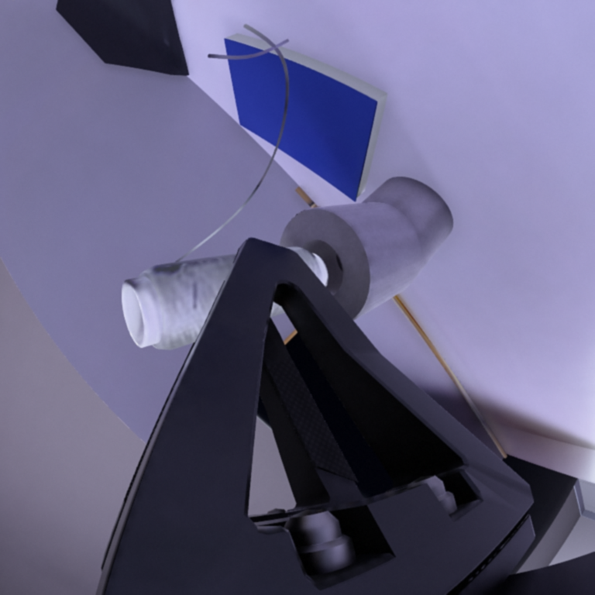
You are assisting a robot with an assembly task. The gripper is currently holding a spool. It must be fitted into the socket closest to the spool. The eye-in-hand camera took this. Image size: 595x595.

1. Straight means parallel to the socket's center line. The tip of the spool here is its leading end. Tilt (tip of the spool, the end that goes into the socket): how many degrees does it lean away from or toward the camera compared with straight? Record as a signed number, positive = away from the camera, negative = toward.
6°
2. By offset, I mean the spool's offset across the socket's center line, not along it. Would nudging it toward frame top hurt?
No
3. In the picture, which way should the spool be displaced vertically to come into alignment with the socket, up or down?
Up
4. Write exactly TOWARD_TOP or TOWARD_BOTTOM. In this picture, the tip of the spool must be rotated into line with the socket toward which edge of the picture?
TOWARD_TOP
